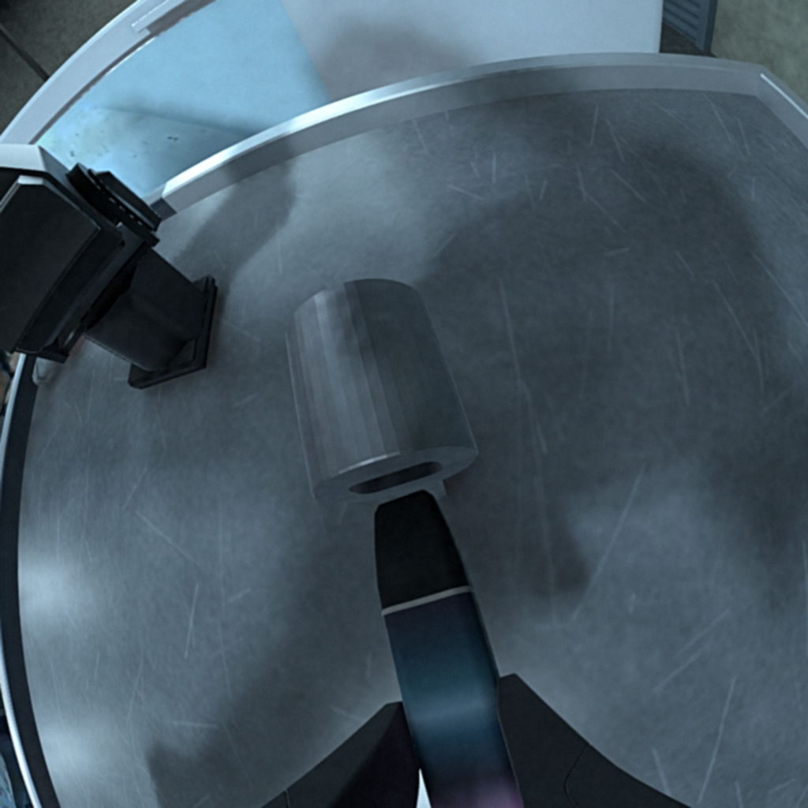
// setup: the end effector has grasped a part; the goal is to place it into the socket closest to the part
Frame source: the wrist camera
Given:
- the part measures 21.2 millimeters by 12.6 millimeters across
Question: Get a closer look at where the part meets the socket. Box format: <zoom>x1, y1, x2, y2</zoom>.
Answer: <zoom>70, 320, 550, 800</zoom>
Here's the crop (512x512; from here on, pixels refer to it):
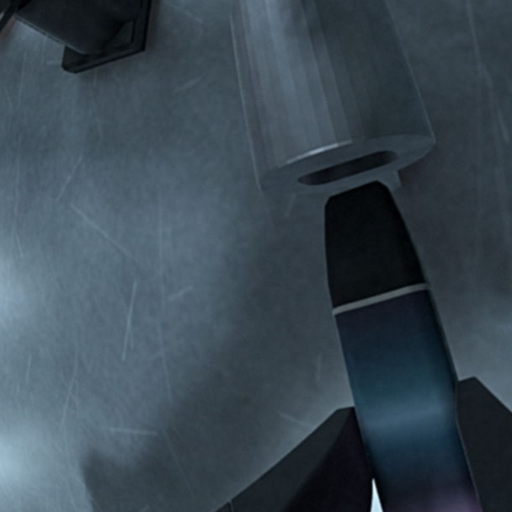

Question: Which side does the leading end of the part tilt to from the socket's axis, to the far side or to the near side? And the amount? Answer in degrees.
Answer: 14 degrees to the far side

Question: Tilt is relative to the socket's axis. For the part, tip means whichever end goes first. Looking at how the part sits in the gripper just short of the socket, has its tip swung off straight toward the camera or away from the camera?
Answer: Its tip has swung 14° away from the camera.

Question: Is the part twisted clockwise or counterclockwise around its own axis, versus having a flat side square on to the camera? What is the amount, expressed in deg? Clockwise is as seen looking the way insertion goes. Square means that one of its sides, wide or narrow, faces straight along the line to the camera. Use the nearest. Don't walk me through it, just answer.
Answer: 14 degrees counterclockwise

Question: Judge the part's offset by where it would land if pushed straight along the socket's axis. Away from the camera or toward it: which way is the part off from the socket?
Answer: toward

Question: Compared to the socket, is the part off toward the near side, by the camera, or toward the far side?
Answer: Toward the near side, 3.6 mm.

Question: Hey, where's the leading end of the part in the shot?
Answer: (355, 191)

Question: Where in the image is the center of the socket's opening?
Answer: (348, 169)

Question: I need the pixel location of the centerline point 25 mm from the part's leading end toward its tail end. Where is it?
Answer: (380, 292)

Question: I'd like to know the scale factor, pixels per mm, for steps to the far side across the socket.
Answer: 0.9

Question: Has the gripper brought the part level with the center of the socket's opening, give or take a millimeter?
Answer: No

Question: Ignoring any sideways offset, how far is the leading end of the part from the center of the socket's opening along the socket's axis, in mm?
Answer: 6.5 mm

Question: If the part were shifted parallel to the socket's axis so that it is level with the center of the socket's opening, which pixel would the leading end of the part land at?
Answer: (348, 166)

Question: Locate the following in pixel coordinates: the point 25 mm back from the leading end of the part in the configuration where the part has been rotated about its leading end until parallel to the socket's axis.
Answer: (382, 293)
